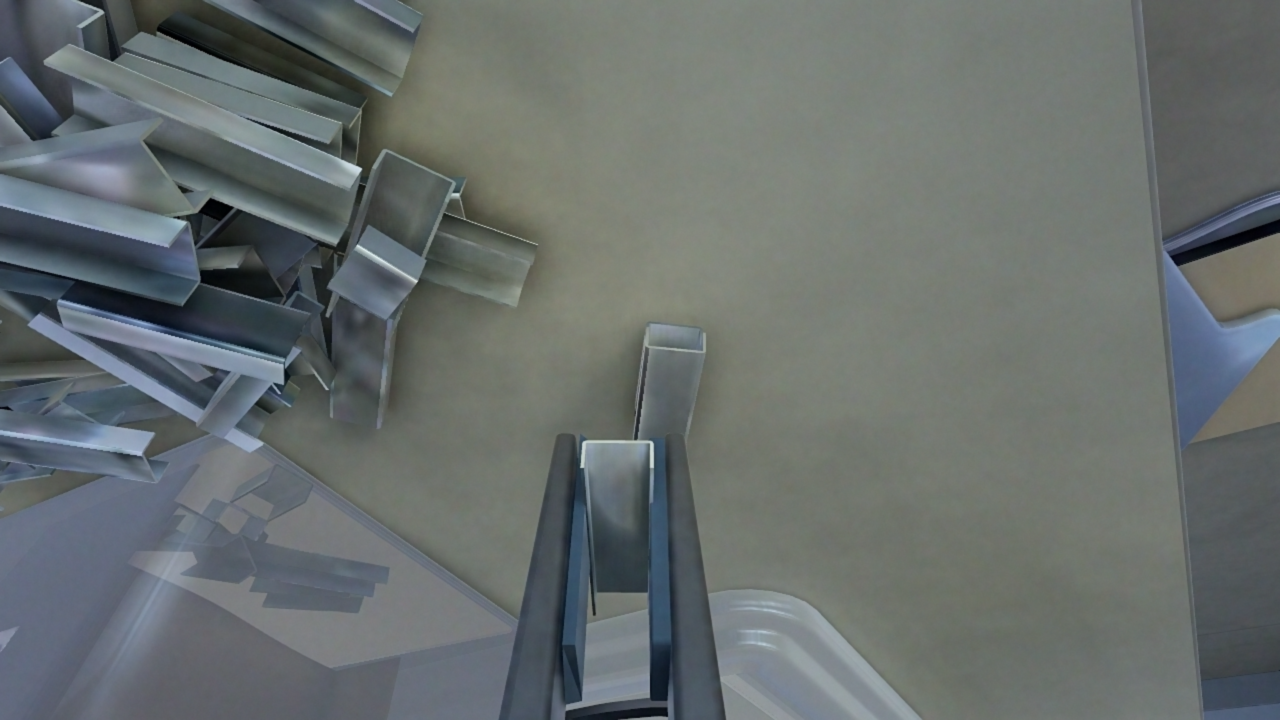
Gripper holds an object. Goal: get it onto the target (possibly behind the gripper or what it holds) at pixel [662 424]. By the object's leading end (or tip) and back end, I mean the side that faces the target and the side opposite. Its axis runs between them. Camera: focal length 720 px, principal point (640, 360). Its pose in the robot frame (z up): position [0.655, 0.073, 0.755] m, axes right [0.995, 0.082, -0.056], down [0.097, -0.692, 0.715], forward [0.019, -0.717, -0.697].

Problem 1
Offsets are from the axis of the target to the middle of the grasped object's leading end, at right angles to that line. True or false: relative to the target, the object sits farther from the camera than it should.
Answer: False
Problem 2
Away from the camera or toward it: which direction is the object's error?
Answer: Toward the camera.
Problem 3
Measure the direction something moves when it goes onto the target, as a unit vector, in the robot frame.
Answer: [0.00, 0.00, -1.00]
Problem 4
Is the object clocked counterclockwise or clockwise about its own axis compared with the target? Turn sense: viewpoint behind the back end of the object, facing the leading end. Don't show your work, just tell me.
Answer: counterclockwise
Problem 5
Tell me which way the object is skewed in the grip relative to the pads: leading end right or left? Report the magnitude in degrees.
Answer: 0°
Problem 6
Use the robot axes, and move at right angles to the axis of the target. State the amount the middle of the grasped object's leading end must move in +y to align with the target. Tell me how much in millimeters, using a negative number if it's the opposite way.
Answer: -1.2
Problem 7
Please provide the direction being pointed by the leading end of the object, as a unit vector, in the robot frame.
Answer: [-0.05, -0.07, -1.00]
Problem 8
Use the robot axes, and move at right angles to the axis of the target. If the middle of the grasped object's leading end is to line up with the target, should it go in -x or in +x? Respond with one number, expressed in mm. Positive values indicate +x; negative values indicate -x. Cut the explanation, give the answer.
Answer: +7.8
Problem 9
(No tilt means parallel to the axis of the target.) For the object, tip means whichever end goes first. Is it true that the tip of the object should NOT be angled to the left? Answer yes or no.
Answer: yes
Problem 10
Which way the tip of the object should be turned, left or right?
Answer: It should be turned to the right.
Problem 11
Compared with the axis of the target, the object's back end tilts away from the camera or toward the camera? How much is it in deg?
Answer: 4° toward
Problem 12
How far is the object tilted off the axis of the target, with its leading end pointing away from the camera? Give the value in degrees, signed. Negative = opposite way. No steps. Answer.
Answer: +4
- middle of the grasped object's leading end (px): (620, 524)
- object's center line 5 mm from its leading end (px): (619, 545)
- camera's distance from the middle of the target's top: 16.6 cm
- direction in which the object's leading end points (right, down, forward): [0.00, -0.67, 0.74]
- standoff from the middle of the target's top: 27.7 mm
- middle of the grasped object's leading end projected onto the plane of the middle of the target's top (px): (629, 418)
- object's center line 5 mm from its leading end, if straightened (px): (618, 546)
